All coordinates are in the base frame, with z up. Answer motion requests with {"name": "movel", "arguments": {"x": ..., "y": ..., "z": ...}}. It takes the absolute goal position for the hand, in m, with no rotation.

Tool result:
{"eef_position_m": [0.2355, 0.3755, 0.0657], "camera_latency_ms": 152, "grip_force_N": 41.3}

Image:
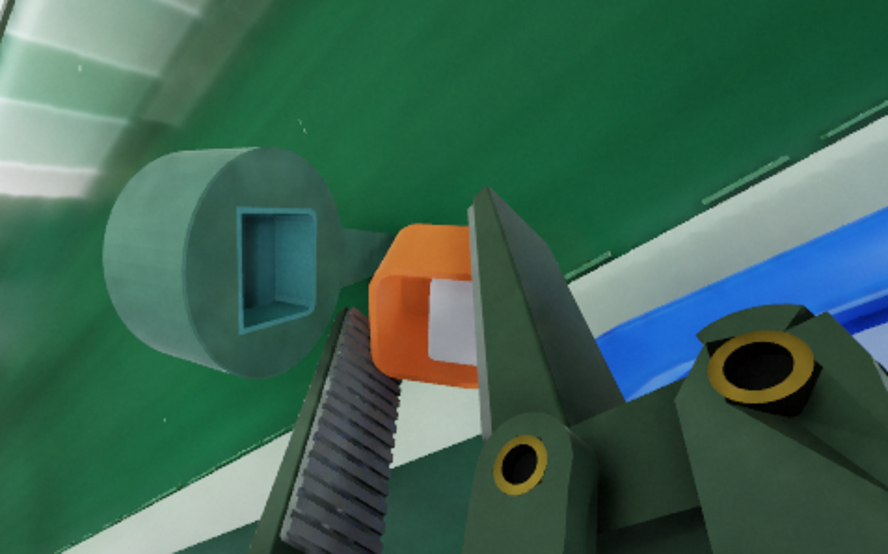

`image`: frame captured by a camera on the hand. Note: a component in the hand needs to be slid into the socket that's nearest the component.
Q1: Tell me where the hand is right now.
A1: [0.2355, 0.3755, 0.0657]
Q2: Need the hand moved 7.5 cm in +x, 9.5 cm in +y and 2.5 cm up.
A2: {"name": "movel", "arguments": {"x": 0.3105, "y": 0.4705, "z": 0.0907}}
